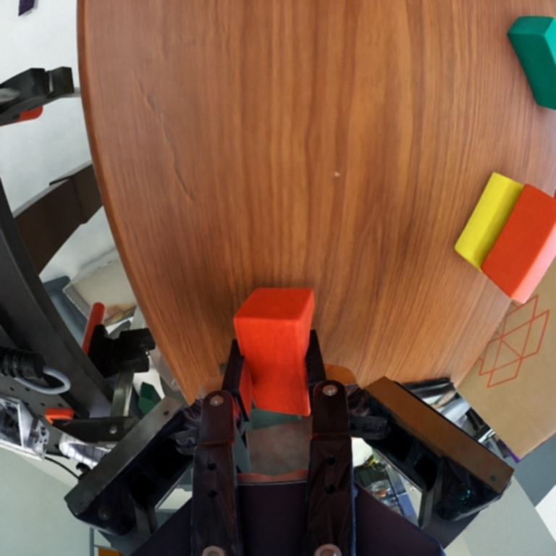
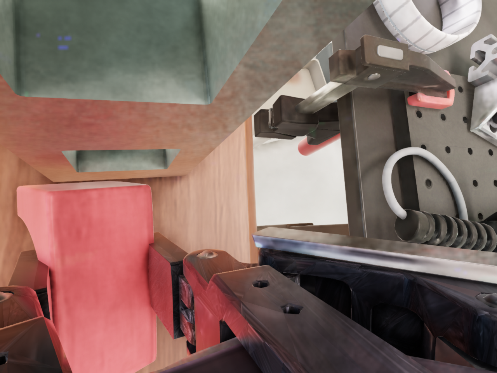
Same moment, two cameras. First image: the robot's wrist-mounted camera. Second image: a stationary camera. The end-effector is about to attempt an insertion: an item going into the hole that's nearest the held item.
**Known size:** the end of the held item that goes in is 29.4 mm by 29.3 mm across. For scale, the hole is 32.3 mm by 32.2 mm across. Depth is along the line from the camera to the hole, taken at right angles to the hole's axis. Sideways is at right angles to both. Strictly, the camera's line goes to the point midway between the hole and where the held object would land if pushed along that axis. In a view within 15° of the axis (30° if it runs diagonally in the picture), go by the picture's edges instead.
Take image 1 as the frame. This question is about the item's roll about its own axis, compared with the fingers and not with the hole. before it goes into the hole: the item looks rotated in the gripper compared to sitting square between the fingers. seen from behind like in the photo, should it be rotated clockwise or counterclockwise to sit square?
counterclockwise
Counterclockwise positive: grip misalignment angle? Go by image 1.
-17°
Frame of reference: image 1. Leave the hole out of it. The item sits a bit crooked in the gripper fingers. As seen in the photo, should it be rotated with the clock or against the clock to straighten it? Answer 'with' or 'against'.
against
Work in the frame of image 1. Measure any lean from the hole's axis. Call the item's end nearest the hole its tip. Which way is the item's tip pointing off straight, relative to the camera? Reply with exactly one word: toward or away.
toward
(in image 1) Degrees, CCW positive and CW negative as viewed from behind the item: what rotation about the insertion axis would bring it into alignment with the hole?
27°
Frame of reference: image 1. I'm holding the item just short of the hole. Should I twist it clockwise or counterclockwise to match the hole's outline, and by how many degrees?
Counterclockwise, 27 degrees.
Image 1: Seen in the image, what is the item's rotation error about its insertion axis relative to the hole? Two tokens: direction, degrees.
clockwise 27
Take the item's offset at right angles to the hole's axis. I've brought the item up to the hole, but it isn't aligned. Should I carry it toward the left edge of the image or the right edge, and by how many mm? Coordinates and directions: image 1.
The left edge, 12.1 mm
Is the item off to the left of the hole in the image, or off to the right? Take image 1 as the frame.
It's off to the right.
